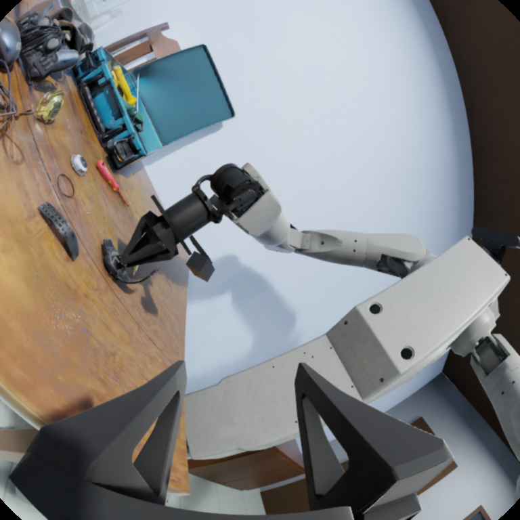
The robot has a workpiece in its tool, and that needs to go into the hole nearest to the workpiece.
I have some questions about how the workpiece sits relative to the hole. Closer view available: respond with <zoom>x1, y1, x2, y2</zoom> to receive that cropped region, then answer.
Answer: <zoom>60, 220, 160, 320</zoom>
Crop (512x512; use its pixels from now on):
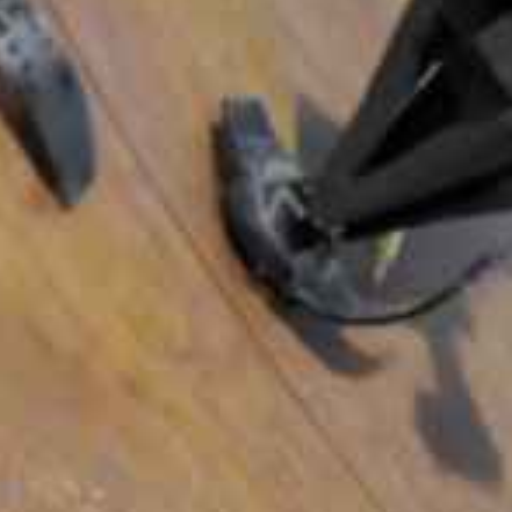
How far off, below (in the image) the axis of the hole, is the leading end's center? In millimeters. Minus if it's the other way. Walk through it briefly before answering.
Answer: Leading end at (320, 215), hole at (296, 213)
Gap along the axis ≈ 7.5 mm
Pushed straight in, it lands at (302, 225)
Its miss has a component of 13.4 px down in the image
Scale that way ≈ 3.18 px/mm
Offset = 13.4 / 3.18 = 4.2 mm
Answer: 4.2
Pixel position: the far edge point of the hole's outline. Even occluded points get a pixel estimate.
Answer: (318, 201)
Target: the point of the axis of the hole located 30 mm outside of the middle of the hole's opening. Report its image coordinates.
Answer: (370, 173)
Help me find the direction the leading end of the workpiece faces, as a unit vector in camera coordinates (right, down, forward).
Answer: [-0.88, 0.44, -0.17]
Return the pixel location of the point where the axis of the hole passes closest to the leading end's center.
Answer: (314, 203)
